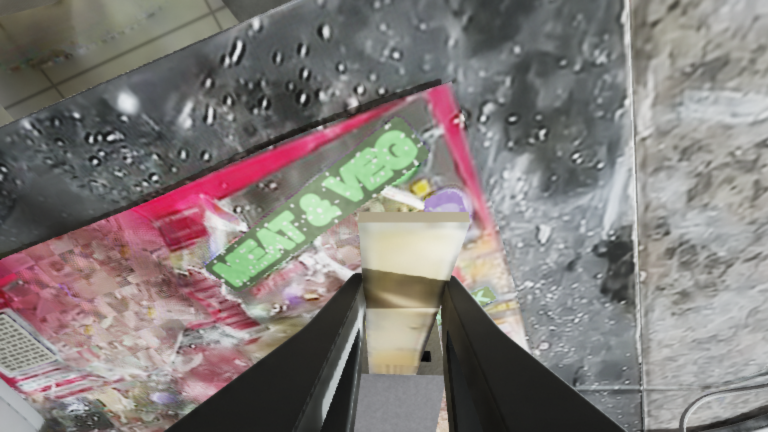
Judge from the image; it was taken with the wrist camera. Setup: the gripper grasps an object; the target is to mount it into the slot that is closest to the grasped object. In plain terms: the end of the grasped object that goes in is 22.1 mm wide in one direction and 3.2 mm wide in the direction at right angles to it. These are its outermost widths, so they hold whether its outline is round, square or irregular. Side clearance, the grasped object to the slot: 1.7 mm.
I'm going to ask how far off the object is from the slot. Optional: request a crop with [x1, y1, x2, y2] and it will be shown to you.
[250, 150, 500, 400]
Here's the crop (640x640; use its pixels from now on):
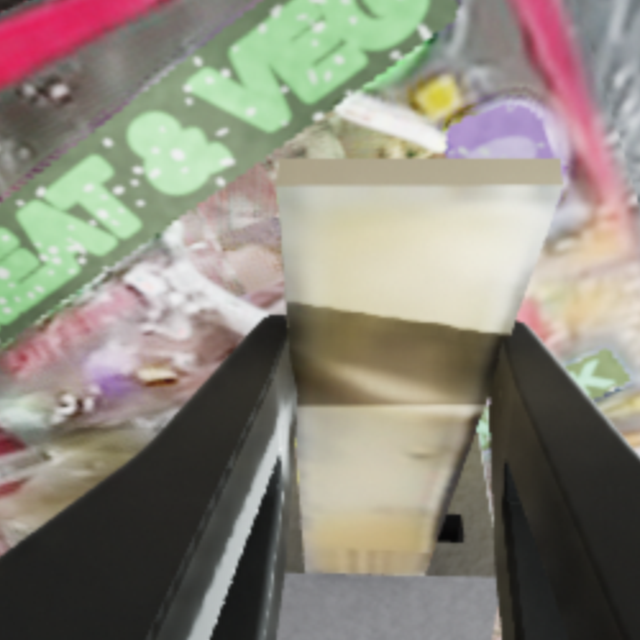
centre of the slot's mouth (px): (396, 526)
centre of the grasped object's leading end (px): (365, 566)
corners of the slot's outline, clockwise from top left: (330, 511), (461, 514), (465, 542), (330, 539)
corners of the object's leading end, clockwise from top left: (305, 555), (424, 559), (425, 577), (304, 573)
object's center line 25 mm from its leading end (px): (369, 529)
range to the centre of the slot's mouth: 21.2 cm
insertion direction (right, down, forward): [-0.04, 0.85, 0.52]
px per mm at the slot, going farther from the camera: 4.2
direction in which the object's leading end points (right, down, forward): [-0.01, 0.56, 0.83]
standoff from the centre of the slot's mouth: 1.7 mm
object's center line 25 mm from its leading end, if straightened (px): (372, 470)
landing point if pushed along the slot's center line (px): (364, 572)
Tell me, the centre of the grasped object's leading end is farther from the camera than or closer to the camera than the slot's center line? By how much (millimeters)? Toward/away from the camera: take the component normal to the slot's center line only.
11.1 mm closer
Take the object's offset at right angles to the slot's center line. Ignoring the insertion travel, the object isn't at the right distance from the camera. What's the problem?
It's too close to the camera.
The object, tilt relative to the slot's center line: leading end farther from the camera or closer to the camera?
farther
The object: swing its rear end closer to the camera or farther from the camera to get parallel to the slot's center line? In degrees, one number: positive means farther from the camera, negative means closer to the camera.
25
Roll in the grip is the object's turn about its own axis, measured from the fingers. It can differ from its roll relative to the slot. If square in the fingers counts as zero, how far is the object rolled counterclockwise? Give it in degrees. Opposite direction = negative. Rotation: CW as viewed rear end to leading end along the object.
1
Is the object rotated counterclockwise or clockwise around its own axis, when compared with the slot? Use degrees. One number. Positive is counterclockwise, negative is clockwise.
-1
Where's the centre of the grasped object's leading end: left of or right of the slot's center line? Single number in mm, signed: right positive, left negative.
-5.2
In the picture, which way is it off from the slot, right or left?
left
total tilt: 25 degrees
